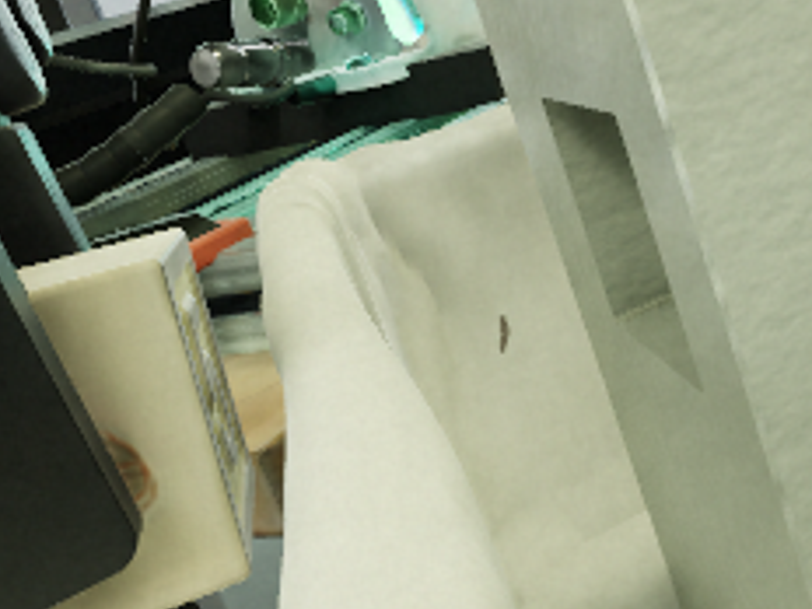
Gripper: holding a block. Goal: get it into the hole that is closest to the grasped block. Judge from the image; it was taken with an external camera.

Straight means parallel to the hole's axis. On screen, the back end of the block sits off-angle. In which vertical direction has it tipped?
Up
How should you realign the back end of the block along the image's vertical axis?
Tilt it down
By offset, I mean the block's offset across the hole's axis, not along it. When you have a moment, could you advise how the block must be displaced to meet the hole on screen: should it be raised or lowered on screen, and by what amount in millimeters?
Lowered, 1 mm
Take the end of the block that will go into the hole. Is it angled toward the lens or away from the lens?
Away from the lens
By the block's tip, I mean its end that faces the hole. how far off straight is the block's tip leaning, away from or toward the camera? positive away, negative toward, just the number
+2°
